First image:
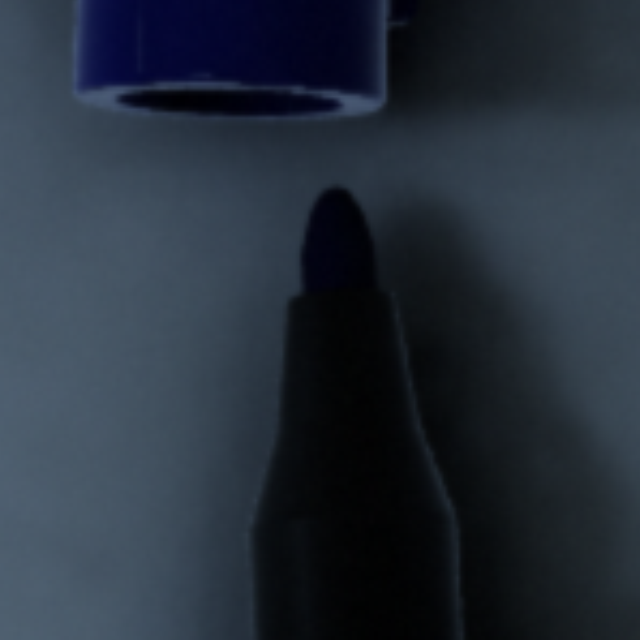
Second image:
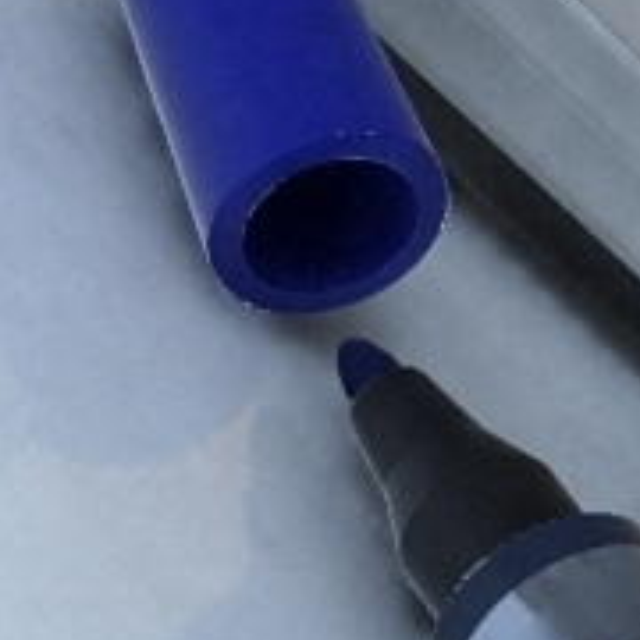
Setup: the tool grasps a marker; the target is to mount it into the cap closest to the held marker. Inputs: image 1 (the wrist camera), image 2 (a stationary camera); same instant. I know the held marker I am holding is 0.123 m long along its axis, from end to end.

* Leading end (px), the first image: (334, 186)
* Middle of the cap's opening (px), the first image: (229, 102)
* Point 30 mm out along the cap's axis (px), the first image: (216, 607)
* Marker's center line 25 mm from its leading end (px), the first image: (354, 590)
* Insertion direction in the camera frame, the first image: [0.03, -0.98, -0.19]
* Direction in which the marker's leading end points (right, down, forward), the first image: [-0.05, -1.00, -0.02]
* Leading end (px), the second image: (346, 343)
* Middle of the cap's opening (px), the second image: (330, 226)
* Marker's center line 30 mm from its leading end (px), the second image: (539, 605)
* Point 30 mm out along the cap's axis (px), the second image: (452, 517)
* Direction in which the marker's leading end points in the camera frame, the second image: [-0.48, -0.60, 0.65]
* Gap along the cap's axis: 4 mm
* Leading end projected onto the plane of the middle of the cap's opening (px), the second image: (330, 304)
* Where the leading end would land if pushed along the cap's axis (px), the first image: (337, 114)

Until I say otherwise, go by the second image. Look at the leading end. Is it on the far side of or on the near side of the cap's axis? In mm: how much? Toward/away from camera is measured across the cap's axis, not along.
Far side, 8 mm

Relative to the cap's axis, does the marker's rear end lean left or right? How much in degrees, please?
Right, 10.7°

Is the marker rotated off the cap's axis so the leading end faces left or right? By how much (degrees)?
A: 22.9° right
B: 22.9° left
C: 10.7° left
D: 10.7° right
C

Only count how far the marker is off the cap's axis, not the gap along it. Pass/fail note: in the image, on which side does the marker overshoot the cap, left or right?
Left

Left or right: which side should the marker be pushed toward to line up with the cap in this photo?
right
